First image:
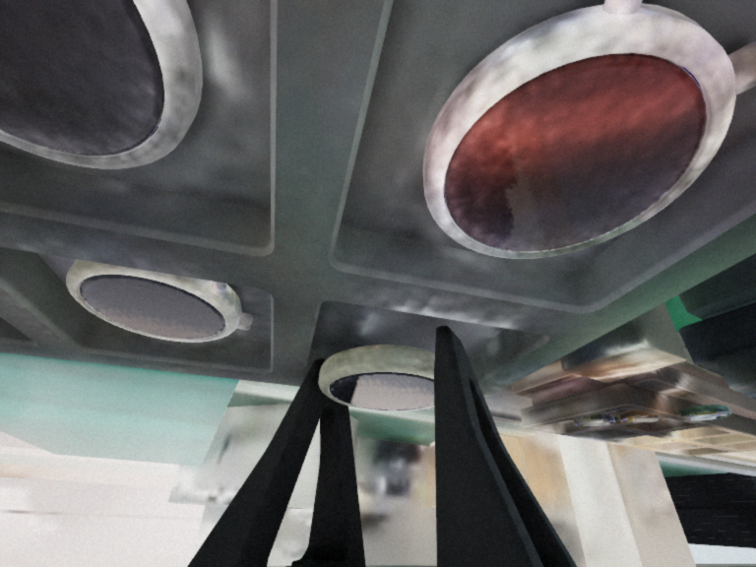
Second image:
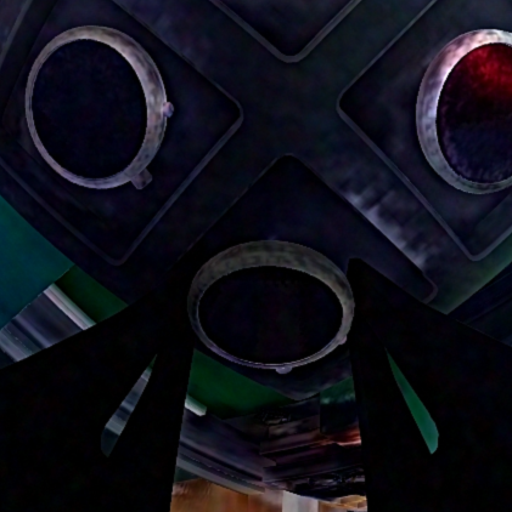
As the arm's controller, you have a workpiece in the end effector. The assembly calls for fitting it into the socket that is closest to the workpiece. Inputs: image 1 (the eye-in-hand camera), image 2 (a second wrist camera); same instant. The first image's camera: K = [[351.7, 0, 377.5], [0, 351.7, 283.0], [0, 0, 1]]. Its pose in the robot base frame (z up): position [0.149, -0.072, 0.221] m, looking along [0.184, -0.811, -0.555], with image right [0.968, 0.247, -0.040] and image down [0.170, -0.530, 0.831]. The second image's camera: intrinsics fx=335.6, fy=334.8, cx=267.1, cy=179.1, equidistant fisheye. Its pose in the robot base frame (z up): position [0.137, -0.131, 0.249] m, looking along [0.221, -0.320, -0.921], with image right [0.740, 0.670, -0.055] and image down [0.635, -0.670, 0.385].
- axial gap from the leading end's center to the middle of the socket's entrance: 2.1 mm
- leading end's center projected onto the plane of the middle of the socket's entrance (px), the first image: (388, 363)
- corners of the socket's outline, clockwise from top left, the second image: (288, 147), (441, 291), (299, 382), (147, 290)
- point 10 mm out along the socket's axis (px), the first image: (408, 390)
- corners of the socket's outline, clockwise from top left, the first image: (320, 298), (554, 336), (458, 396), (301, 377)
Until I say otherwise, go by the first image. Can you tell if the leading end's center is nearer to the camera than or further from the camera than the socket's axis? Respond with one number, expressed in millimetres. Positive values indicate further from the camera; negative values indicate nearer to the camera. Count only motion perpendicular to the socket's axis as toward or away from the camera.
3.0
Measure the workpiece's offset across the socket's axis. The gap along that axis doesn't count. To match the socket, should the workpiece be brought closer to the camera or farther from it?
Closer
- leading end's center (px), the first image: (388, 369)
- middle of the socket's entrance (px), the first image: (407, 360)
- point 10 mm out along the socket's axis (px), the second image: (296, 324)
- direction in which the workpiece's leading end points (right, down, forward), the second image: [0.04, -0.37, 0.93]
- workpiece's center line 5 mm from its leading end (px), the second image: (270, 315)
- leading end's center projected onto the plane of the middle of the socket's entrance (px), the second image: (271, 298)
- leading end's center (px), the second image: (270, 303)
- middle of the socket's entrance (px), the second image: (296, 298)
